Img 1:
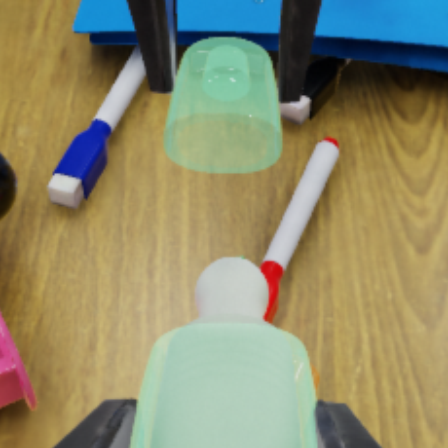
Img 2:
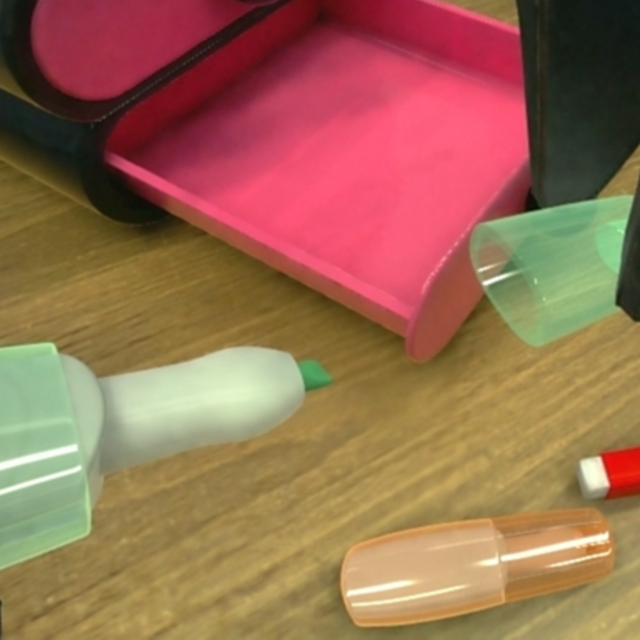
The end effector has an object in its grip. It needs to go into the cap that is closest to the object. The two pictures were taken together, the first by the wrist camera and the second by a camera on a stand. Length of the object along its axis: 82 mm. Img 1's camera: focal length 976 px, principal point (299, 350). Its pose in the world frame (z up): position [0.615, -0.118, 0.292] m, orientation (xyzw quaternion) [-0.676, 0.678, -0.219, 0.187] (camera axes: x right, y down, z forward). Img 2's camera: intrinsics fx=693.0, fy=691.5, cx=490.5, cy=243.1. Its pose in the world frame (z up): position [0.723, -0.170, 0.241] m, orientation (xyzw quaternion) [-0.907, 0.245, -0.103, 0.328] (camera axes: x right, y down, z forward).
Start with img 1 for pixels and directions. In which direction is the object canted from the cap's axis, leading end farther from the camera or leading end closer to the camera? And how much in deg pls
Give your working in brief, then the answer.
If it were straight, the object would be seen about 39° from end-on
It's seen about 29° from end-on
Its rear end leans 39 - 29 = 10° closer to the camera, so its leading end points farther from the camera
=> farther, 10°
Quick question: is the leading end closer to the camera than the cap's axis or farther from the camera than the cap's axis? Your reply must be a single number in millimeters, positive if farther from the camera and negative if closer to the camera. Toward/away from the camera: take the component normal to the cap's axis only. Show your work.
Img 1: leading end at (233, 257), cap at (222, 144)
Img 2: leading end at (328, 371), cap at (506, 284)
Let g be the gap along the axis, d the offset away from img 1's camera, and s the offset to the right in img 1
s ≈ 3.2 mm
In img 1 it looks 20.7 mm out along the axis: 0.55 g + 0.84 d - 0.01 s = 20.7
In img 2 it looks 29.4 mm out along the axis: 0.87 g + 0.42 d - 0.26 s = 29.4
Solving: g = 33.4 mm, d = 2.8 mm
=> 2.8
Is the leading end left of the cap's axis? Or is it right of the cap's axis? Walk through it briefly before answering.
Leading end at (233, 257), cap at (222, 144)
Gap along the axis ≈ 33.5 mm
Pushed straight in, it lands at (237, 157)
Its miss has a component of 15.2 px right
Scale that way ≈ 4.75 px/mm
Offset = 15.2 / 4.75 = 3.2 mm
=> right
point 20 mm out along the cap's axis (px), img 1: (219, 201)
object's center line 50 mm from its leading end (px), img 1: (226, 425)
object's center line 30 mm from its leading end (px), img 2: (102, 425)
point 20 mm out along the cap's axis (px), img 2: (402, 317)
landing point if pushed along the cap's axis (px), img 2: (511, 308)
